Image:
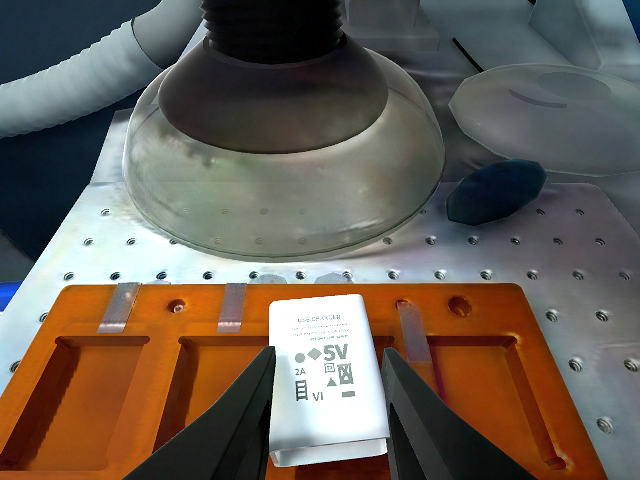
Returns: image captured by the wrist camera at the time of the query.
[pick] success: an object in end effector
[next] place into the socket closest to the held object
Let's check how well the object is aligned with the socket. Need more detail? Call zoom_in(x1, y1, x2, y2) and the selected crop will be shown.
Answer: zoom_in(180, 160, 500, 480)
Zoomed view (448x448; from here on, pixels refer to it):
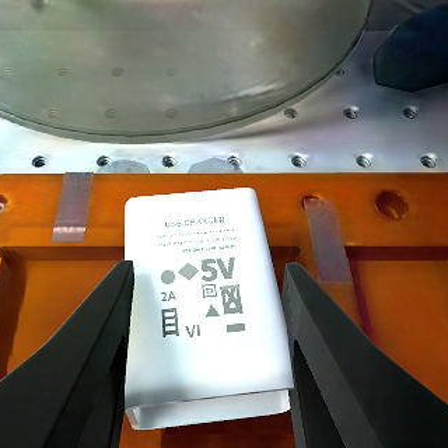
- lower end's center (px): (200, 316)
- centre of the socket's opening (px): (239, 328)
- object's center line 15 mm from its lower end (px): (200, 293)
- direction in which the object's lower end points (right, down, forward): [-0.01, 0.66, 0.75]
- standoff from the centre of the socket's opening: 8.3 mm
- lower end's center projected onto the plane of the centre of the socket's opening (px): (199, 327)
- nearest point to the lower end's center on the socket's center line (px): (241, 318)

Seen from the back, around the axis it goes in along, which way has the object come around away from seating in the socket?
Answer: Counterclockwise

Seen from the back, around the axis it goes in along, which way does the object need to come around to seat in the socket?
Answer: Clockwise

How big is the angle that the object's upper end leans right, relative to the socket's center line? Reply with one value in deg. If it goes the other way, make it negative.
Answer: 0

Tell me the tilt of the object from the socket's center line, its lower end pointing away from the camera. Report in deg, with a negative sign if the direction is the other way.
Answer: -1

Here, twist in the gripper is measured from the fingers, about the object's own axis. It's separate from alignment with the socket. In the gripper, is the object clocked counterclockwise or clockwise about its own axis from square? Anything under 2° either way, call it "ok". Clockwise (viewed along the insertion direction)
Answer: counterclockwise
